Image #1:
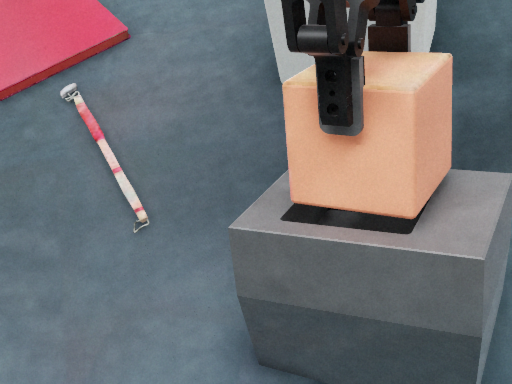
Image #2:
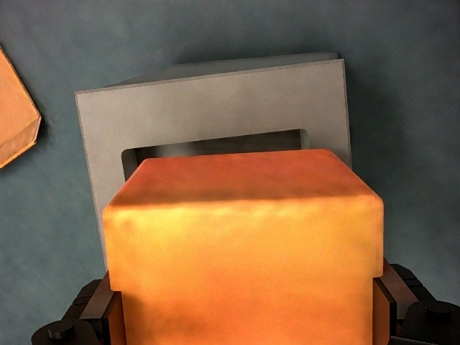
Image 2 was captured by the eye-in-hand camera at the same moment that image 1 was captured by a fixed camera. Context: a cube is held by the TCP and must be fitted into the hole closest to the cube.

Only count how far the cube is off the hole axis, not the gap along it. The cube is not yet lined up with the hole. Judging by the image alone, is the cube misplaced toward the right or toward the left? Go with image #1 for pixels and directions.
Toward the right

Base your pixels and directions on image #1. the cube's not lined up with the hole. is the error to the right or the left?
to the right

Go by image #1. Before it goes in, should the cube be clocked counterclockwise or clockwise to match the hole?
counterclockwise

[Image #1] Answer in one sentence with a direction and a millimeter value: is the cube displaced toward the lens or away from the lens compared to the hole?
It is displaced 4.2 mm away from the lens.
